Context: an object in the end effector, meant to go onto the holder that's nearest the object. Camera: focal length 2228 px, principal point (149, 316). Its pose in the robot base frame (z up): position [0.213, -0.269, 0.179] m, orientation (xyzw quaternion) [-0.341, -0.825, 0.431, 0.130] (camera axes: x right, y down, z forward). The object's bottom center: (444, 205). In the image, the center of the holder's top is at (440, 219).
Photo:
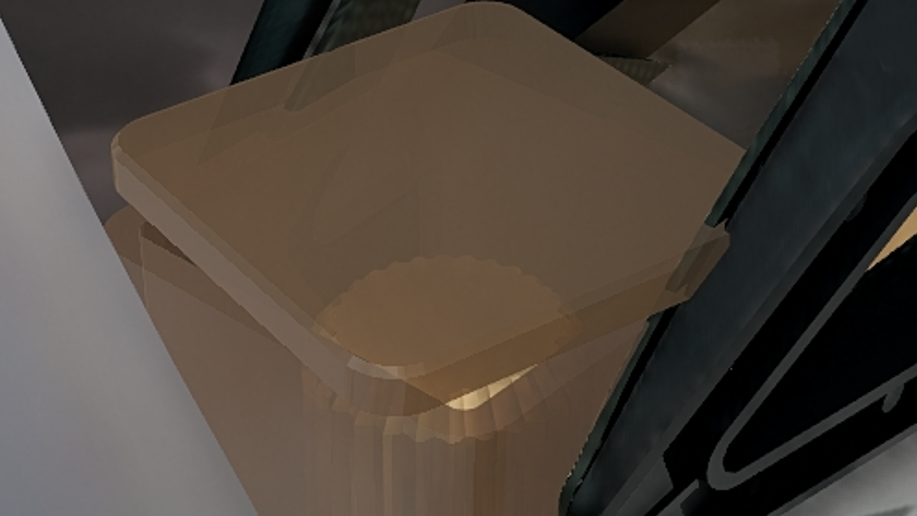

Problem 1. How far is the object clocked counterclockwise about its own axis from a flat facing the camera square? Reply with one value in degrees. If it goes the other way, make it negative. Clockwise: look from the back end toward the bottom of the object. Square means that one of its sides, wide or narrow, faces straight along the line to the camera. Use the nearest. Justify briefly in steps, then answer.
Across its bottom, its midline runs from (225, 291) to (645, 125)
Square to the camera, that would run from (189, 204) to (706, 205)
So it's rolled about 36° counterclockwise
Answer: +36

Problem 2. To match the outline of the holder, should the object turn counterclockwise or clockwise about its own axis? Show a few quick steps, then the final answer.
Across its bottom, its midline runs from (225, 291) to (645, 125)
Matched to the holder, that would run from (262, 318) to (605, 104)
So it's rolled about 13° clockwise
Answer: Counterclockwise

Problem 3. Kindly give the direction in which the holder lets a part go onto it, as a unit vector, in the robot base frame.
[0.00, 0.00, -1.00]

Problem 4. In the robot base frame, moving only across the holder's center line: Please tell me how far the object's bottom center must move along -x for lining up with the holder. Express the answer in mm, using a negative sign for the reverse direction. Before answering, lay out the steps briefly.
Move right ≈ -0.3 mm, along [-0.66, 0.75, 0.00]
Move farther from the camera ≈ 0.7 mm, along [-0.75, -0.66, 0.00]
x: -0.3 × -0.66 + 0.7 × -0.75 = -0.3 mm
Answer: +0.3

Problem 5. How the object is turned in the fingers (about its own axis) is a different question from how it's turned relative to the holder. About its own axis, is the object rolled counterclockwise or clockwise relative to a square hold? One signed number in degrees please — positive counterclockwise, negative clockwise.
-13

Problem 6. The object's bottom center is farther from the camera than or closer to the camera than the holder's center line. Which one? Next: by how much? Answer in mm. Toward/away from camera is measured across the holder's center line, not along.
0.7 mm closer

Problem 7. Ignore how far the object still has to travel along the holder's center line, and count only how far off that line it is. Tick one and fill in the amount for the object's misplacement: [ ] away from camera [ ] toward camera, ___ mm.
Toward camera, 0.7 mm

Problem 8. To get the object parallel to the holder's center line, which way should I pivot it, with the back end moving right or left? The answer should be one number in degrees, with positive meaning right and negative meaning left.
0

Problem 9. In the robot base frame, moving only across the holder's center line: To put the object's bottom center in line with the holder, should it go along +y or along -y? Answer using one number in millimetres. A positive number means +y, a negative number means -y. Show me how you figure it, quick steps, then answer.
Move right ≈ -0.3 mm, along [-0.66, 0.75, 0.00]
Move farther from the camera ≈ 0.7 mm, along [-0.75, -0.66, 0.00]
y: -0.3 × 0.75 + 0.7 × -0.66 = -0.7 mm
Answer: -0.7

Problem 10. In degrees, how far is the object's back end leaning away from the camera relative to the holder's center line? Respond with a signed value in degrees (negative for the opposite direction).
0

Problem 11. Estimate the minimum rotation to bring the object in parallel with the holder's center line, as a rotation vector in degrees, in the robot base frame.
[0, 1, 0]

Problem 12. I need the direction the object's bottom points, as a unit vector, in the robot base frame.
[0.01, 0.00, -1.00]
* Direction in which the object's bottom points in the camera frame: [0.07, 0.80, 0.59]
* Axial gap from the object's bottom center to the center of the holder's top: 1.8 mm
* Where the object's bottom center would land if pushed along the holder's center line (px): (444, 224)
